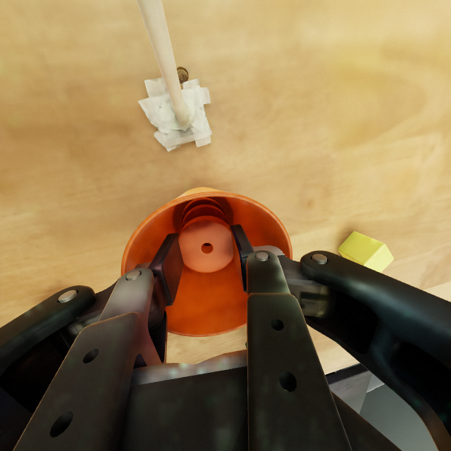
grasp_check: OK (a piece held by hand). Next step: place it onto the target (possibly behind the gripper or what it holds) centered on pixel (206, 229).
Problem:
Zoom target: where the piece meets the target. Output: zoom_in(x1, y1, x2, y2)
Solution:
zoom_in(150, 190, 250, 290)
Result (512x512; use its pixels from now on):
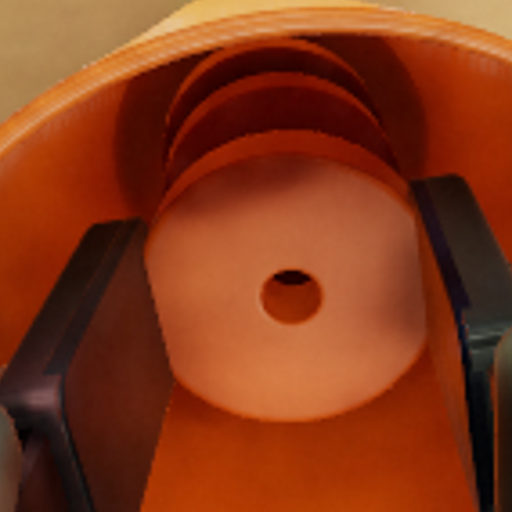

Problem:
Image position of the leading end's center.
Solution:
[292, 261]

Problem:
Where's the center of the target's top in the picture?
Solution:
[286, 203]

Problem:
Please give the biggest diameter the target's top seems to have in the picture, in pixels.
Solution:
243 px

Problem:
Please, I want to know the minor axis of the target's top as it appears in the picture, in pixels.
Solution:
220 px

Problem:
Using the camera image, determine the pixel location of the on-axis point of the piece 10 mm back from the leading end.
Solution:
[290, 298]

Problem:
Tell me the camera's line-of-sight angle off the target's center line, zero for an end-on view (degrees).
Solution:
23°

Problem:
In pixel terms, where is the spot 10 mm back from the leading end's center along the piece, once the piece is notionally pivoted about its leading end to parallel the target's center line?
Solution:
[298, 297]

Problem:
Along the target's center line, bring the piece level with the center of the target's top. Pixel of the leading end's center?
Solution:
[281, 203]
